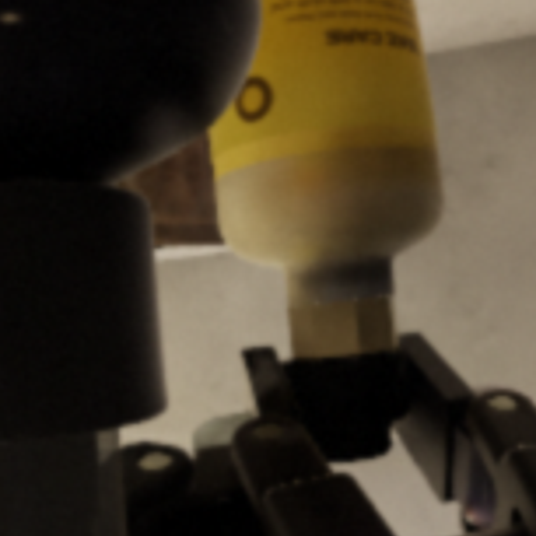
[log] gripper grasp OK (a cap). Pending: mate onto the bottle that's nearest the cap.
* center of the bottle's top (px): (346, 352)
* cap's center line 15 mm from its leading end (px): (344, 428)
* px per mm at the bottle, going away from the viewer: 0.3
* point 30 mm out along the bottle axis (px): (358, 496)
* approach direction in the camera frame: [-0.10, -0.99, 0.10]

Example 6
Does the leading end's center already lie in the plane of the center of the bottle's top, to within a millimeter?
yes
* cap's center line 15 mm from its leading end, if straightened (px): (344, 428)
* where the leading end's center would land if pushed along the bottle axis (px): (338, 352)
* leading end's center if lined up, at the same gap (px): (346, 355)

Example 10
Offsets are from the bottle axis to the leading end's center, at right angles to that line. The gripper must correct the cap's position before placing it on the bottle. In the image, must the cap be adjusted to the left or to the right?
To the right

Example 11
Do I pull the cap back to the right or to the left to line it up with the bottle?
right
